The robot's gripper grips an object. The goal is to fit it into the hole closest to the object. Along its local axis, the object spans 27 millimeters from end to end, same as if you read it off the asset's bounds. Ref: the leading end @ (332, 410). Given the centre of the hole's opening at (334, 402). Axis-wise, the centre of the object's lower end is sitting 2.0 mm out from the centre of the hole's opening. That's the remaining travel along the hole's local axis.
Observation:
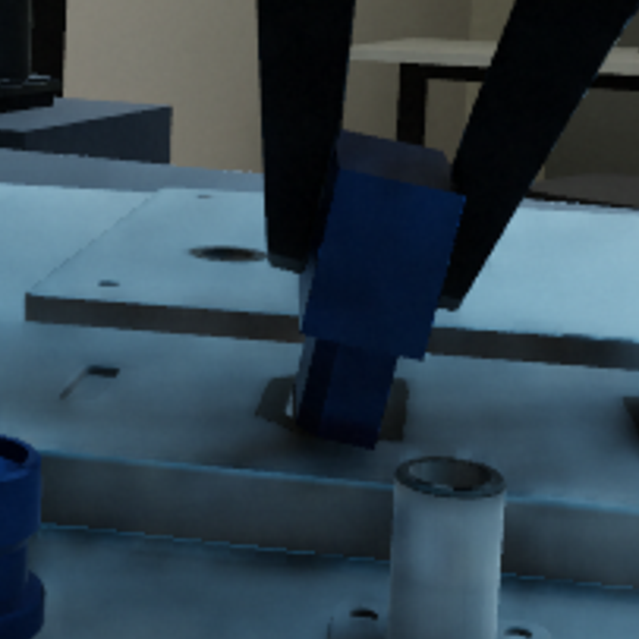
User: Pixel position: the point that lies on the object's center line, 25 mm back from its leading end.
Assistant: (390, 175)
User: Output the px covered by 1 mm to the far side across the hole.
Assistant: 2.6
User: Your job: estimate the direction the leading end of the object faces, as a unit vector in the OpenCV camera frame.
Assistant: [-0.19, 0.96, 0.22]
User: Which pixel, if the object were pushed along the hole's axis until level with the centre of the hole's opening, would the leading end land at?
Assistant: (331, 429)
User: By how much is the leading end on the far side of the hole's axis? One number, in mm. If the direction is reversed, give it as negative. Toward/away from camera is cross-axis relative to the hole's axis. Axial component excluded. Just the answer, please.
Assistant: -10.2
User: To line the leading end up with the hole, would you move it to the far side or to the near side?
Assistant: far side
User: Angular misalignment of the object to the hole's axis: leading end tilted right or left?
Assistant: left
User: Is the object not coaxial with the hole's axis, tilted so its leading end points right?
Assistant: no
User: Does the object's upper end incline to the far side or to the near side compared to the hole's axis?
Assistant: near side
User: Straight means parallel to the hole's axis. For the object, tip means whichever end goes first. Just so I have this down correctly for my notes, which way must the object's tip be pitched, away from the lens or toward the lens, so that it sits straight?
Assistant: Toward
